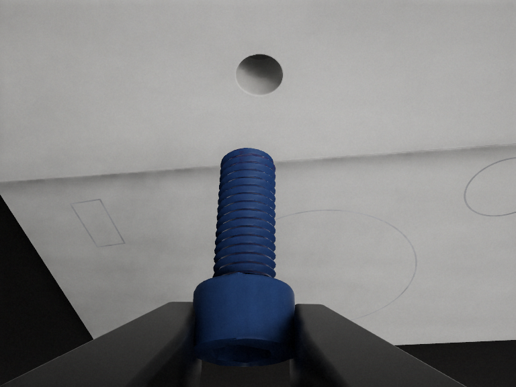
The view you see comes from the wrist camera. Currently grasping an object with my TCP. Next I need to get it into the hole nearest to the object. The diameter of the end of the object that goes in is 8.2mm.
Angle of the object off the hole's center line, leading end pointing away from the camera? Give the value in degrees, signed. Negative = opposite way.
-13
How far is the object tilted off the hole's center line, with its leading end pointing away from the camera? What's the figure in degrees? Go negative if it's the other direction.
-13
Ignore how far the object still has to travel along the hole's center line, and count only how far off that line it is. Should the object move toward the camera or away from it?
away
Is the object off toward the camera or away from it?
toward
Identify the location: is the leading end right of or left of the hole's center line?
left
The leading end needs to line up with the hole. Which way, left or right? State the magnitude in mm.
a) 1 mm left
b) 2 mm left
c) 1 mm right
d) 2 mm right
d
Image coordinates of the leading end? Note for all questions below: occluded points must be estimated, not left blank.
(248, 164)
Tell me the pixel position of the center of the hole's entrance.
(259, 75)
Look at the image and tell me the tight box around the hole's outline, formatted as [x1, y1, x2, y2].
[236, 54, 282, 95]
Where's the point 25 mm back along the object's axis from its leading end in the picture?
(244, 328)
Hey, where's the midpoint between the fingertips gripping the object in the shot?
(254, 326)
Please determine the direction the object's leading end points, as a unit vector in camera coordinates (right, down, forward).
[0.01, -0.85, 0.53]
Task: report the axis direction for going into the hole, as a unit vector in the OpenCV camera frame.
[0.01, -0.70, 0.71]
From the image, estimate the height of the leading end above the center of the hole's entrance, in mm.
29 mm
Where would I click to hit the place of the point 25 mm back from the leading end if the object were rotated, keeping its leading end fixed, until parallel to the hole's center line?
(243, 307)
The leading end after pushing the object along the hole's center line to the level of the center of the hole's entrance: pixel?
(251, 62)
